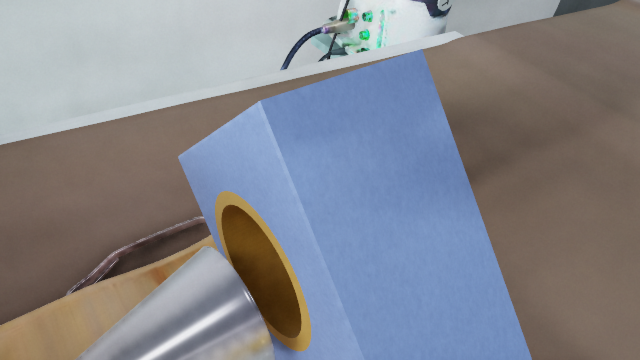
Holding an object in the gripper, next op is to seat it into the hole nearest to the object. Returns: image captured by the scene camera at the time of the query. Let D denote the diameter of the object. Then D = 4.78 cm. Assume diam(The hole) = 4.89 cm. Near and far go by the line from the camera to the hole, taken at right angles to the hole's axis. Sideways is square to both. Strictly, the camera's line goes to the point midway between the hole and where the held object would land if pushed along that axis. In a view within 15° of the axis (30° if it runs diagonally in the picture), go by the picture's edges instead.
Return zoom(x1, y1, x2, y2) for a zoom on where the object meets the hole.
zoom(110, 120, 340, 350)
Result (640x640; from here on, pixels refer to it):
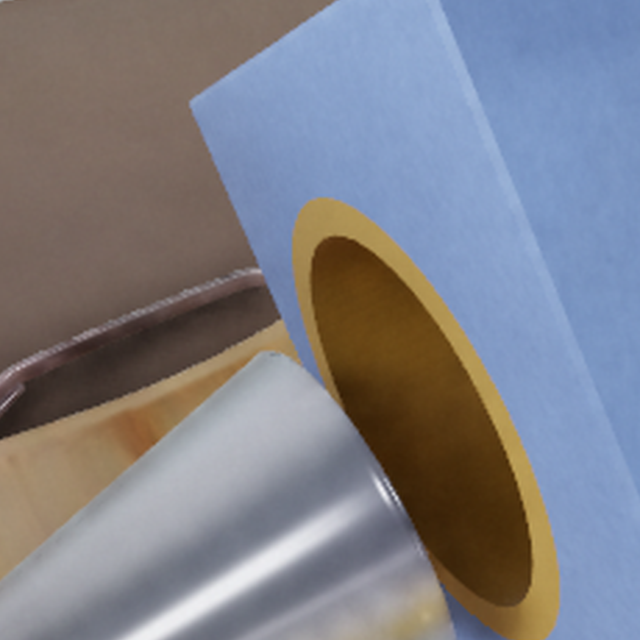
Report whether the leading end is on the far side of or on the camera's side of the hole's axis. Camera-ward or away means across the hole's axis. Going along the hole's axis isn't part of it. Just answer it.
far side
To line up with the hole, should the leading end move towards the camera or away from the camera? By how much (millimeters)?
7.6 mm towards
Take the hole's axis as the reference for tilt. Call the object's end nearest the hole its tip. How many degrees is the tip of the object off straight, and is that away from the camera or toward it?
2°, away from the camera
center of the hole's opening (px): x=411, y=422
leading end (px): x=349, y=529
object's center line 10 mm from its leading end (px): x=274, y=575
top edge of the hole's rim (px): x=316, y=246
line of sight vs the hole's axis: 73 deg
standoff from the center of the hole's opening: 10.6 mm
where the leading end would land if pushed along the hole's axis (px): x=423, y=485
